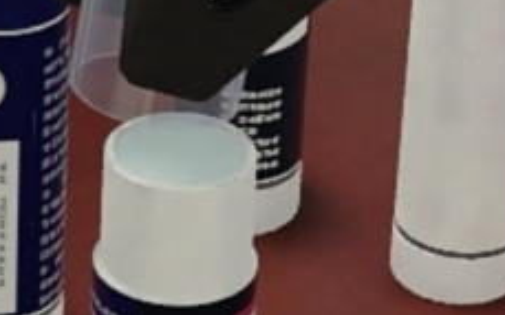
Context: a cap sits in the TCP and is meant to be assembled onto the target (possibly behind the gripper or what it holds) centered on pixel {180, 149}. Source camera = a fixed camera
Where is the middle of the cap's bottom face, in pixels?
(153, 91)
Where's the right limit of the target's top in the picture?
(257, 152)
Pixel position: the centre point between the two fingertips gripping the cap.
(121, 49)
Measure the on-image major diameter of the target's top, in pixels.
152 px
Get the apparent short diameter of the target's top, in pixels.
78 px
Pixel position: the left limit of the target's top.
(103, 145)
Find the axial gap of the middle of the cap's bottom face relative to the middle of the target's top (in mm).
10.5 mm
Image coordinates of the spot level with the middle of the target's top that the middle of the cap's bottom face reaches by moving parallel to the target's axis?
(151, 153)
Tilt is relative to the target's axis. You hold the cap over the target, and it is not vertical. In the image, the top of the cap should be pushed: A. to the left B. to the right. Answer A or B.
A
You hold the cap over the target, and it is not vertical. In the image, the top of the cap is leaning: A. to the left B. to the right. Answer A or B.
B
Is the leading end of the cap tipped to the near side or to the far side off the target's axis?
Near side
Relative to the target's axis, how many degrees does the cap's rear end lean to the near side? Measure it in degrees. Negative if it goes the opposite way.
-4
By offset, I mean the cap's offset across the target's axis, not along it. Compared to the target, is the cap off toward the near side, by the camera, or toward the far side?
Toward the near side, 1.6 mm.
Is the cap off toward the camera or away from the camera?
toward the camera
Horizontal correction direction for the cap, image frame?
right
